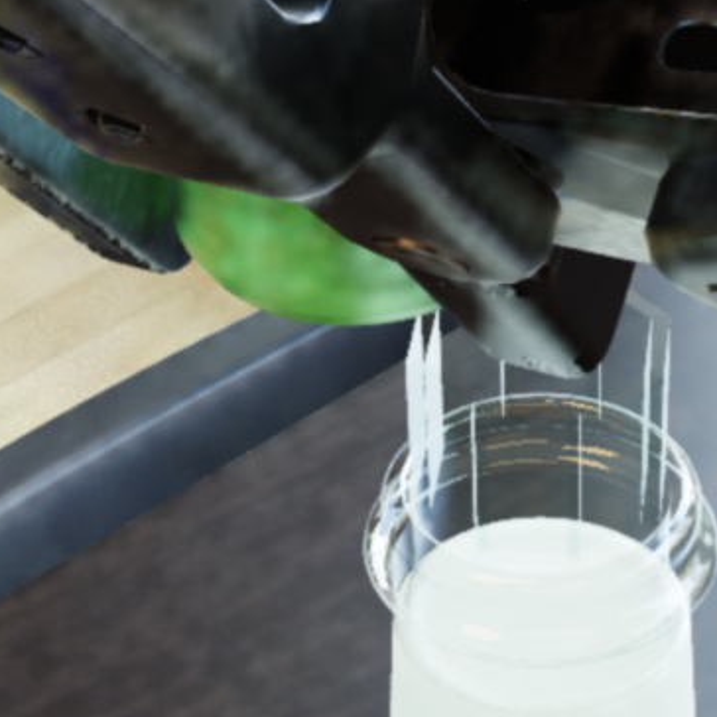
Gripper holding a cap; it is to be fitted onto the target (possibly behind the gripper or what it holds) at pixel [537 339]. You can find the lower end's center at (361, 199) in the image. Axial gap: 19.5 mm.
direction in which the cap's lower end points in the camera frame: [0.09, 0.69, 0.71]
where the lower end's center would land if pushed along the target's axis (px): (374, 428)
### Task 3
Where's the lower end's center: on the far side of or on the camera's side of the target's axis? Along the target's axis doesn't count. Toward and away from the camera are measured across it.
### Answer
camera's side
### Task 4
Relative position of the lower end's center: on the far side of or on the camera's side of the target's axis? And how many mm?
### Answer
camera's side, 10.2 mm
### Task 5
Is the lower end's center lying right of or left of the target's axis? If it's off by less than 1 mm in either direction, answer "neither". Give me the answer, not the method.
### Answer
left
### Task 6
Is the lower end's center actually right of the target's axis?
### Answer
no
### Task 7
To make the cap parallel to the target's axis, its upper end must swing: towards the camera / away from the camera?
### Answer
away
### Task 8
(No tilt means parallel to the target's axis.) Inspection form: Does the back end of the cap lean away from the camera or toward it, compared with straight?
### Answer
The back end leans 9° toward the camera.
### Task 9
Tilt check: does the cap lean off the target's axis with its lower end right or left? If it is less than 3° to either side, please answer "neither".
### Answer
neither
